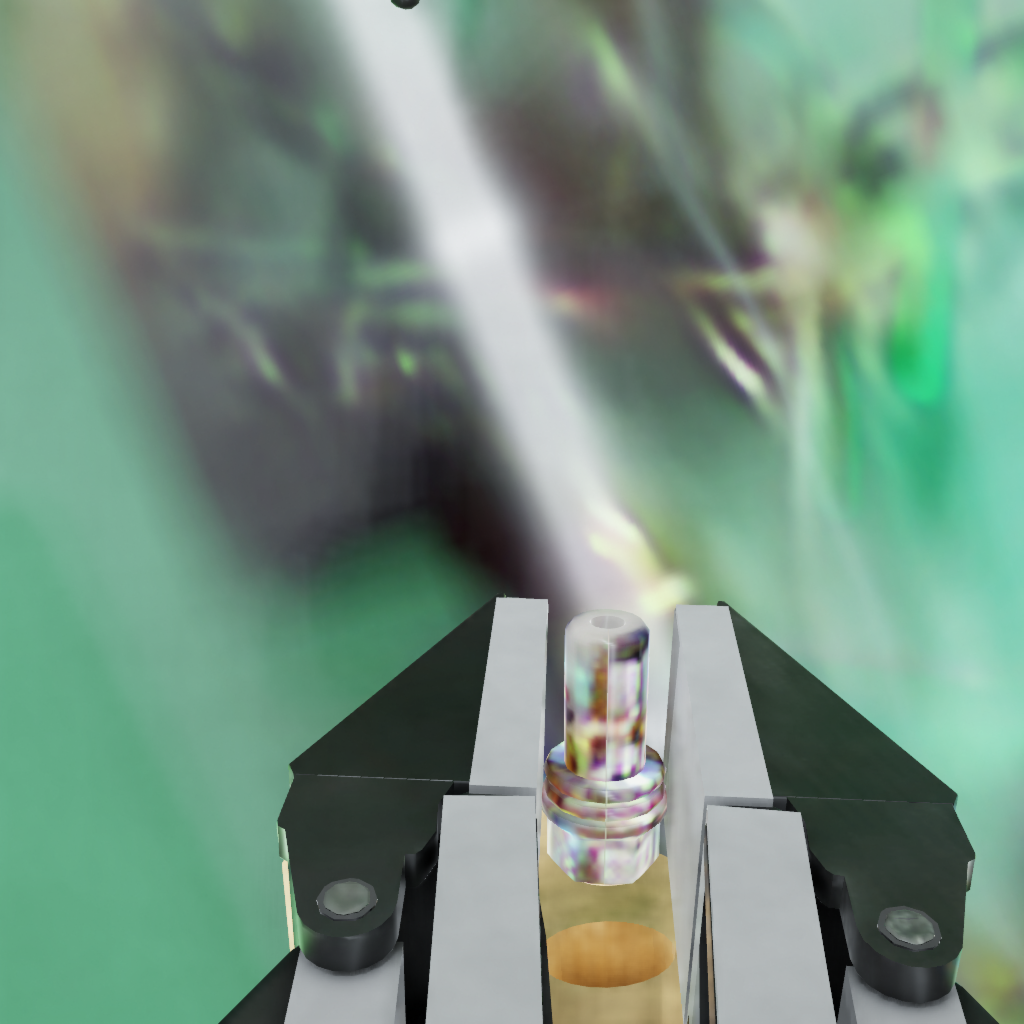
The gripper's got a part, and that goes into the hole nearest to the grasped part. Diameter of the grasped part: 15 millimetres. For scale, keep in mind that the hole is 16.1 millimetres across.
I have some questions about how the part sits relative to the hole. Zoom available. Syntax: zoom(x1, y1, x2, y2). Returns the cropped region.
zoom(300, 414, 910, 1024)
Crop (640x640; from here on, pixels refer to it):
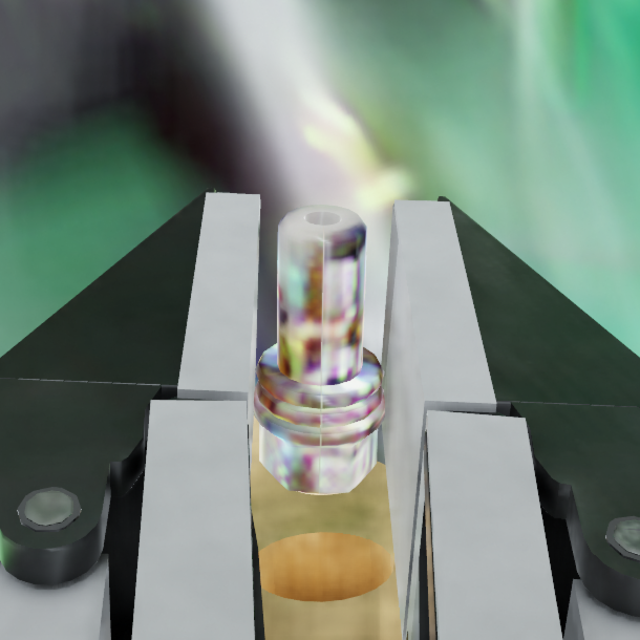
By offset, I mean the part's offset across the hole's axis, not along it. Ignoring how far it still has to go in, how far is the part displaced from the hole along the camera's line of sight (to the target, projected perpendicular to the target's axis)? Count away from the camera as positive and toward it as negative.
+5 mm
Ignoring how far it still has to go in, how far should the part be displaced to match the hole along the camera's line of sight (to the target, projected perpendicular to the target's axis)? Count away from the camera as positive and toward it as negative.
-5 mm
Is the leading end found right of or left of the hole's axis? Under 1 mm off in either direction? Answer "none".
none
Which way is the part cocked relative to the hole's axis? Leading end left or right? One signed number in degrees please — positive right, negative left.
-4.1
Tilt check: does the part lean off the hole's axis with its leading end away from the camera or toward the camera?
Away
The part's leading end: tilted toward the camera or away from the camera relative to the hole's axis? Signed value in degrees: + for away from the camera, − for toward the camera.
10.3
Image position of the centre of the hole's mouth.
(321, 565)
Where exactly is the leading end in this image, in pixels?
(317, 467)
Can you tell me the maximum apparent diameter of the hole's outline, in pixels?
145 px
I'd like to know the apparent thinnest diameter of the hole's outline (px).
70 px
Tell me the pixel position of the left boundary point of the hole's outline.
(249, 568)
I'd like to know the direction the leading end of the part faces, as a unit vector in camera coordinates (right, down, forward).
[0.00, 0.96, 0.29]
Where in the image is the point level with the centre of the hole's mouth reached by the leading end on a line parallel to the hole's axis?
(322, 545)
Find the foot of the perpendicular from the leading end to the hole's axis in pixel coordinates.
(316, 484)
